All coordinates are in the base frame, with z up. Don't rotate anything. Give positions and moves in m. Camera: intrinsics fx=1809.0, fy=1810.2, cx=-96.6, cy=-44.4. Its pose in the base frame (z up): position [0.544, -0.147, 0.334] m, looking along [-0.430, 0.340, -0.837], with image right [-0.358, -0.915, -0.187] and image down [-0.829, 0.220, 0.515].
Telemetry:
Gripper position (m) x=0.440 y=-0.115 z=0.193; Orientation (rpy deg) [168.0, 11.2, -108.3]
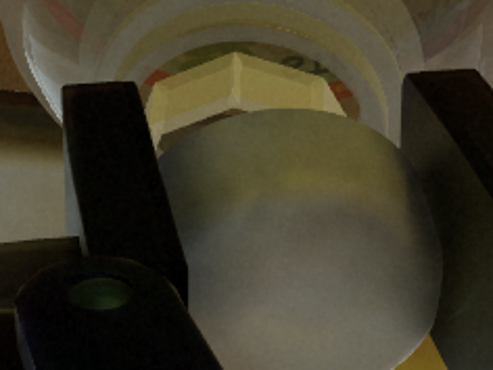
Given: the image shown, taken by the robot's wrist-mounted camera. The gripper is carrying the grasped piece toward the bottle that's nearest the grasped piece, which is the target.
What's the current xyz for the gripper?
x=0.440 y=-0.115 z=0.193
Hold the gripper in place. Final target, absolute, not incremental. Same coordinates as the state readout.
x=0.440 y=-0.115 z=0.193
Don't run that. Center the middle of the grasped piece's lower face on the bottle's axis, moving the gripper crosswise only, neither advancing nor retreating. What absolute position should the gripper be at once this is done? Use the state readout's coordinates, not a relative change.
x=0.440 y=-0.112 z=0.193
